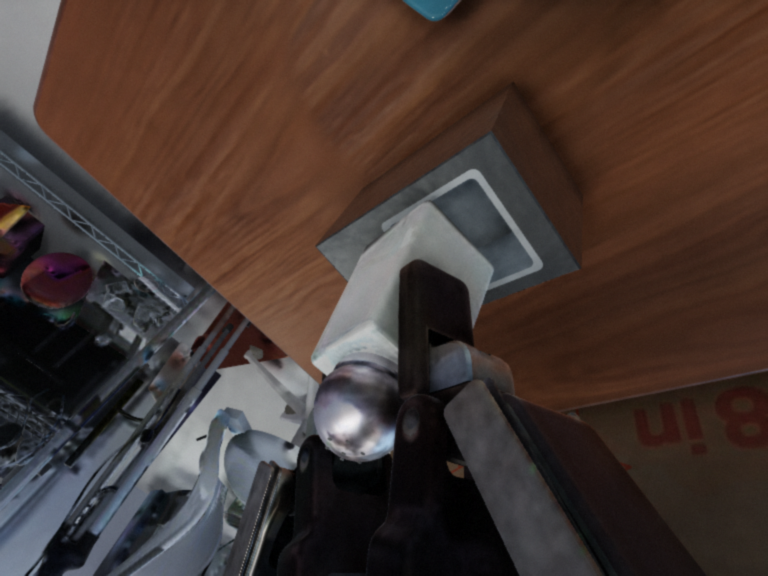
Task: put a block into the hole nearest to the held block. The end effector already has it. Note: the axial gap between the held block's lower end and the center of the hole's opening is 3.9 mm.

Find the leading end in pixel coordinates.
(428, 256)
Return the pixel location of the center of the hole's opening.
(458, 245)
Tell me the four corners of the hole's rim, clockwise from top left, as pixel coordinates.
(387, 227), (473, 175), (536, 264), (447, 300)
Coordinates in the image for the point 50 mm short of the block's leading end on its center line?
(384, 359)
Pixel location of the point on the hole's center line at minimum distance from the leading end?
(456, 251)
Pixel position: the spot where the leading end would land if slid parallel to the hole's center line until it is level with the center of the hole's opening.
(431, 250)
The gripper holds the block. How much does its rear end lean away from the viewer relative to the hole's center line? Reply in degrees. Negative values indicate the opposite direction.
+1
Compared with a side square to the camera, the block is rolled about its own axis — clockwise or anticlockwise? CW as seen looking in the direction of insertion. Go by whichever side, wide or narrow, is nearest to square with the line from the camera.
clockwise
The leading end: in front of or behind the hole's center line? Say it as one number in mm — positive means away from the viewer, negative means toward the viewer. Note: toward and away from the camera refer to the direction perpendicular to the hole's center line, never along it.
+7
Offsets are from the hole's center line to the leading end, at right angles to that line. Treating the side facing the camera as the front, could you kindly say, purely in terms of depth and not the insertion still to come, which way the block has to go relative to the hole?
Toward the front
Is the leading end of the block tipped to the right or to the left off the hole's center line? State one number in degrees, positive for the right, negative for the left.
-1
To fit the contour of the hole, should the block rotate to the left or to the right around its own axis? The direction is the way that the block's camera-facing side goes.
right
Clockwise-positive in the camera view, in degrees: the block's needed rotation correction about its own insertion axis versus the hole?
6°
